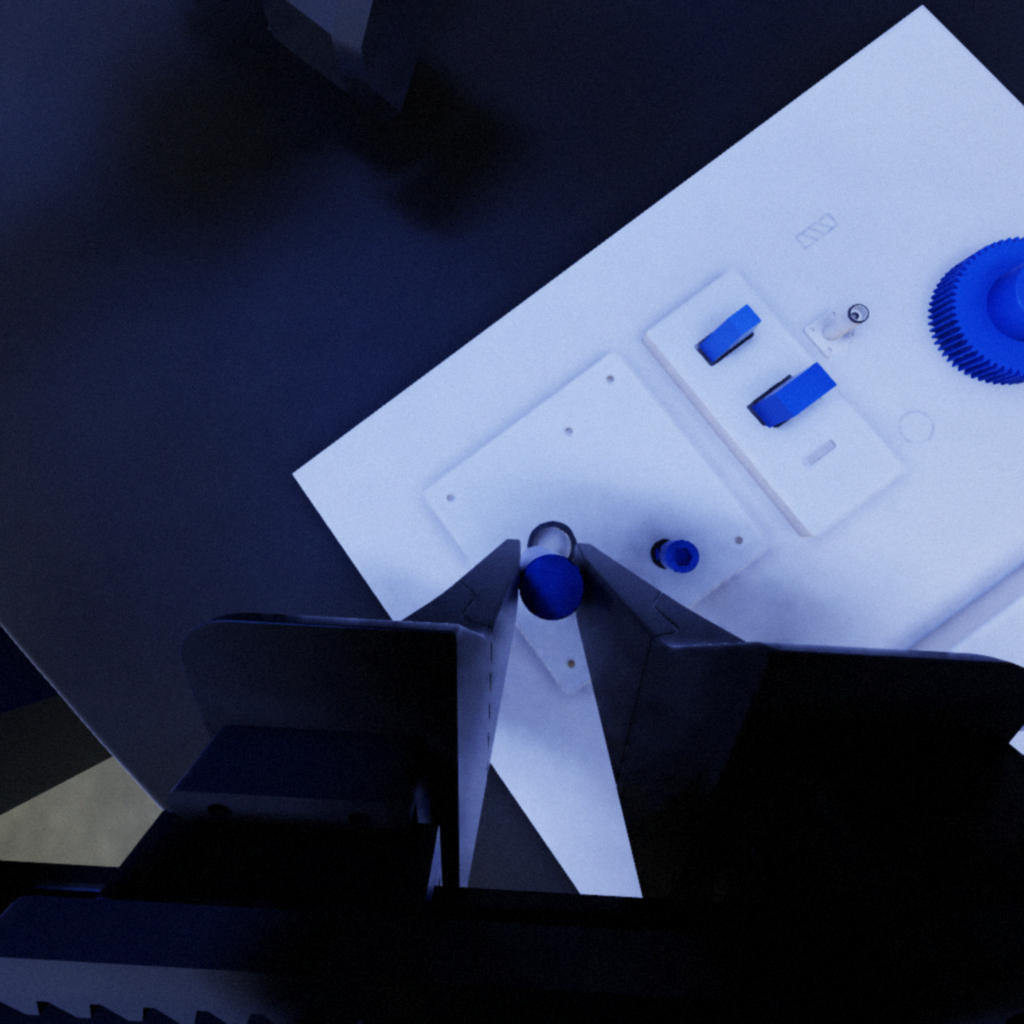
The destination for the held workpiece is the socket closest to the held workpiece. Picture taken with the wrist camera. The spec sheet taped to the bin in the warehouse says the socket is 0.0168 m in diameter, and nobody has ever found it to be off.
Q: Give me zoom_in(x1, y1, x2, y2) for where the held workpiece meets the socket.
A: zoom_in(480, 520, 590, 630)
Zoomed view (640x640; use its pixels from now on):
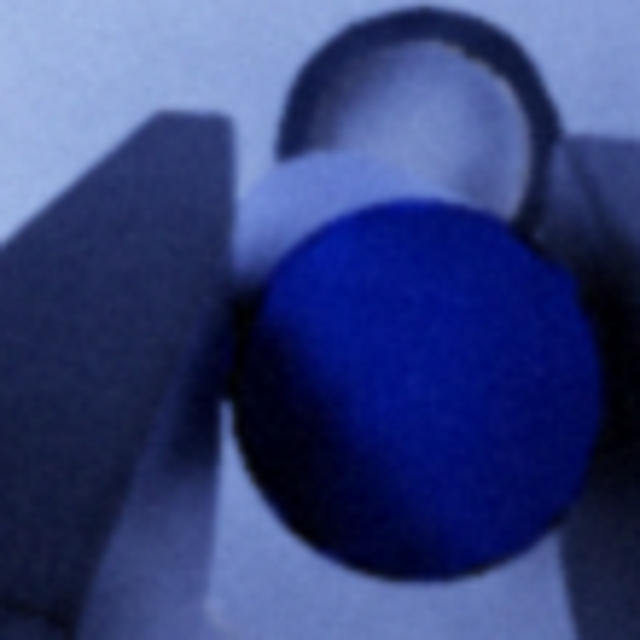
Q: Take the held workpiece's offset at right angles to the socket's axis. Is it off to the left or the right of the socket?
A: left
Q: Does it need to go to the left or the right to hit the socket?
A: right
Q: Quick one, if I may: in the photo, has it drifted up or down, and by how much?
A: Down, 7.2 mm
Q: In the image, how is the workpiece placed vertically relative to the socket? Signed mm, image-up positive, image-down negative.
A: -7.2 mm
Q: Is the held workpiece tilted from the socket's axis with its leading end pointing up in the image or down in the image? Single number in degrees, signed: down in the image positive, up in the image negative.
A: -1
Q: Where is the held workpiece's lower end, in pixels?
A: x=338, y=275
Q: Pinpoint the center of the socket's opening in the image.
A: x=419, y=153
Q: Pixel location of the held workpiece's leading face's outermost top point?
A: x=338, y=149
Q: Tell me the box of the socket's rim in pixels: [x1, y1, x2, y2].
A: [307, 41, 531, 265]
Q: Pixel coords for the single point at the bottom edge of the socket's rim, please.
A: x=420, y=267
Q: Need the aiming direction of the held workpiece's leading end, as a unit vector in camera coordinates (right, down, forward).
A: [0.00, 0.05, 1.00]
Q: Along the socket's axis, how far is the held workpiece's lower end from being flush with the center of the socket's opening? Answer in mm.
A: Hard to tell from nearly end-on: probably 21 to 38 mm. A side view would help.
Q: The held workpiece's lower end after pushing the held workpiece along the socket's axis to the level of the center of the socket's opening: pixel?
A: x=333, y=248
